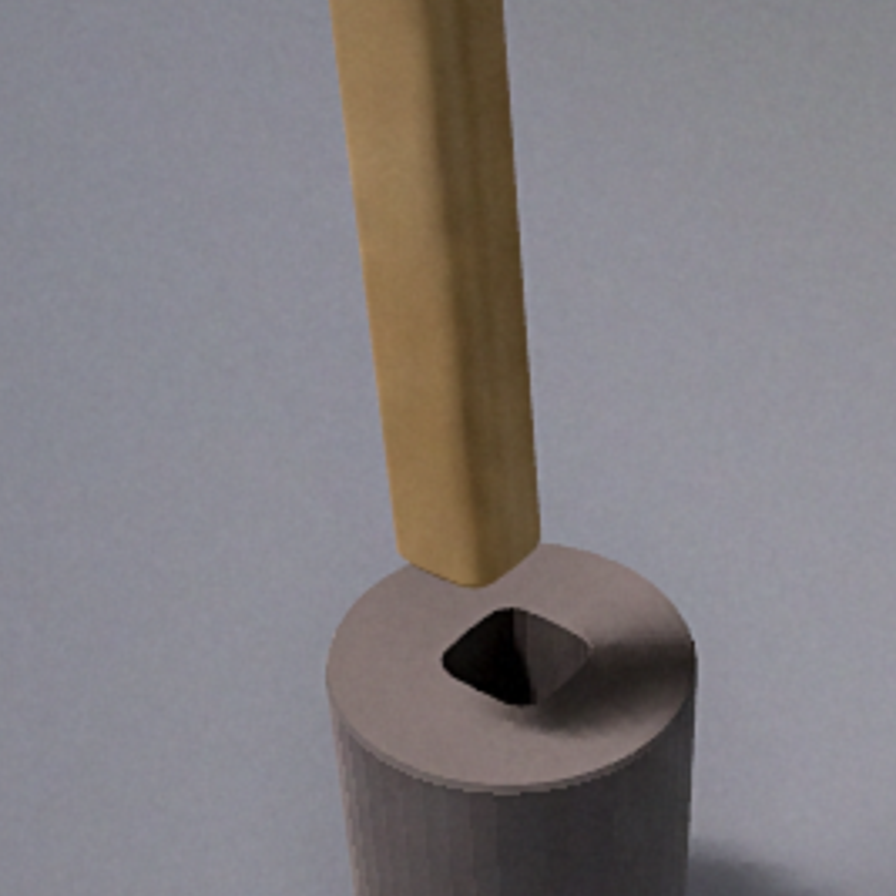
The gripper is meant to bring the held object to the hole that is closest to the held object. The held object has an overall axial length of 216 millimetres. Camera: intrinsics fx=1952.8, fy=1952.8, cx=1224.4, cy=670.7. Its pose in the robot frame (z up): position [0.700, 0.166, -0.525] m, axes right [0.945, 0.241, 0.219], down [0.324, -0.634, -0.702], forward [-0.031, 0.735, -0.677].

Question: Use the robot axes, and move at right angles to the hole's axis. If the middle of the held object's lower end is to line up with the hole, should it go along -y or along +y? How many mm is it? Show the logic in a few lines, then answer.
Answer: Move right ≈ 2.5 mm, along [0.86, 0.51, 0.00]
Move farther from the camera ≈ 3.4 mm, along [-0.51, 0.86, 0.00]
y: 2.5 × 0.51 + 3.4 × 0.86 = 4.2 mm
=> +y, 4.2 mm
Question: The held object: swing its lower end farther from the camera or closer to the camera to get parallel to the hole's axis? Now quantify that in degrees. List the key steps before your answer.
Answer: If it were straight, the held object would be seen about 48° from end-on
It's seen about 53° from end-on
Its tail end leans 53 - 48 = 5° farther from the camera, so its lower end points closer to the camera
=> Farther, 5°
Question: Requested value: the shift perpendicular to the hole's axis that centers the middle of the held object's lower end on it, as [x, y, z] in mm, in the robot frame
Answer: [0.4, 4.2, 0.0]
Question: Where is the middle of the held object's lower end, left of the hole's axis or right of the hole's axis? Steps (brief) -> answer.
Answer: Lower end at (471, 555), hole at (516, 655)
Gap along the axis ≈ 12.3 mm
Pushed straight in, it lands at (479, 694)
Its miss has a component of 39.3 px left
Scale that way ≈ 16.03 px/mm
Offset = 39.3 / 16.03 = 2.5 mm
=> Left
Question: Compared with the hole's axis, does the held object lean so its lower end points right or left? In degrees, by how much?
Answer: Right, 2°
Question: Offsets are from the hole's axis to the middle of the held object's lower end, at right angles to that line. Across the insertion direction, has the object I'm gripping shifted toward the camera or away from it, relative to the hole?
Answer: It has shifted toward the camera.
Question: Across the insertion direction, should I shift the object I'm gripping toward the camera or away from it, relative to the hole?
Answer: I should shift it away from the camera.
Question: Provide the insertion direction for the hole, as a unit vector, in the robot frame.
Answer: [0.00, 0.00, -1.00]
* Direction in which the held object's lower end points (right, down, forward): [-0.16, 0.76, 0.63]
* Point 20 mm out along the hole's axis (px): (507, 421)
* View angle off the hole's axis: 45°
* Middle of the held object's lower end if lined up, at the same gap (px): (511, 518)
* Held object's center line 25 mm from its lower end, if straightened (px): (450, 204)
